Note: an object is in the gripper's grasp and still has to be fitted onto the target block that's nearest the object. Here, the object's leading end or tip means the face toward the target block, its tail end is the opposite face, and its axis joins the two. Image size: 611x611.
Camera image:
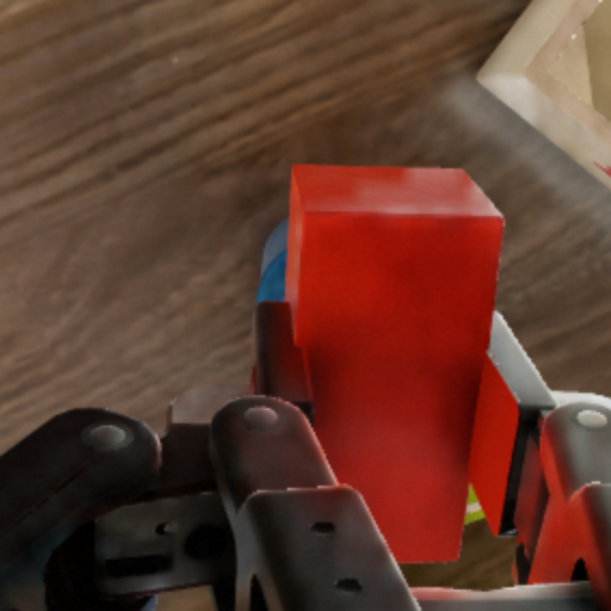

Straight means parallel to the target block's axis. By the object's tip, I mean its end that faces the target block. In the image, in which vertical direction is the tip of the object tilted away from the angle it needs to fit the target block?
Up
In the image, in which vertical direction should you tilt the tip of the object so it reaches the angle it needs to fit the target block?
Down
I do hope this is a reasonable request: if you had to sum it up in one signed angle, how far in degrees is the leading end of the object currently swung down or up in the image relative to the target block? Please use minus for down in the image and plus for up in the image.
+9°
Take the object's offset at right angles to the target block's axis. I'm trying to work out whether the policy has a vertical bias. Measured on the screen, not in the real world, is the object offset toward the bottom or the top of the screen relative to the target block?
Top
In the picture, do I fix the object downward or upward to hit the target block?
Fix it downward in the picture.
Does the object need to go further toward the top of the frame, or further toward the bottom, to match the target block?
Further toward the bottom
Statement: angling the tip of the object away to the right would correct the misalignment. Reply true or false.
true
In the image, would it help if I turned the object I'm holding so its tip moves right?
Yes
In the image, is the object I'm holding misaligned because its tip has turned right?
No
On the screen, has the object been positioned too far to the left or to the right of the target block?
It has been positioned too far to the right.
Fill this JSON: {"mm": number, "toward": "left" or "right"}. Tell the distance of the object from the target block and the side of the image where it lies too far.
{"mm": 6.6, "toward": "right"}
